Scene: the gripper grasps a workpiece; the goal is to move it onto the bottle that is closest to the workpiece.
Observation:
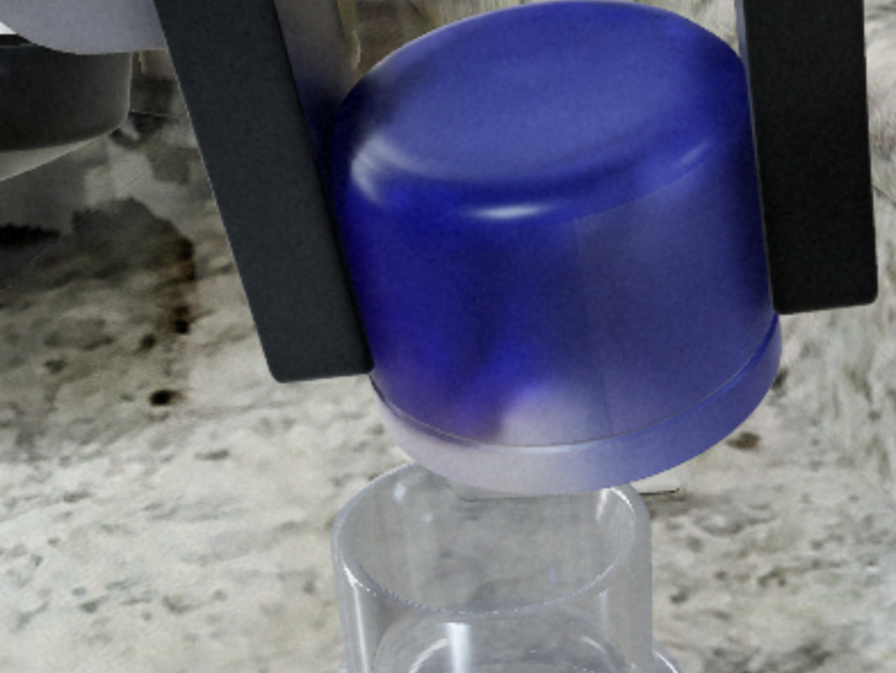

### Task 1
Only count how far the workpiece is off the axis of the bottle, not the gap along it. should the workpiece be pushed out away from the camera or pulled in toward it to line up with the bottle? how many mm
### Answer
pulled in toward the camera, 1.9 mm
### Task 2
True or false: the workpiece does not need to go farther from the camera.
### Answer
True
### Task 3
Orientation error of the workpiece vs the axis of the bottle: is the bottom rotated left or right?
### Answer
right
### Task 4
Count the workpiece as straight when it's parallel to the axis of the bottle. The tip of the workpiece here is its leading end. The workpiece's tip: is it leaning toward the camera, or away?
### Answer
away
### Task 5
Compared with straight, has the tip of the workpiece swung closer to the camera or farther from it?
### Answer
farther
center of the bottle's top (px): (489, 528)
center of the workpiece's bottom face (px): (575, 362)
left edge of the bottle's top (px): (328, 537)
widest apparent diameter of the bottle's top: 322 px
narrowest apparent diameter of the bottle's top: 179 px
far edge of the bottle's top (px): (488, 444)
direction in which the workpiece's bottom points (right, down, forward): [0.18, 0.74, 0.64]
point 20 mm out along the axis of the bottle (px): (473, 300)
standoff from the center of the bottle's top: 13.4 mm
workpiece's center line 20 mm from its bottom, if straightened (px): (565, 109)
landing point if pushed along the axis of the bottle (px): (581, 509)
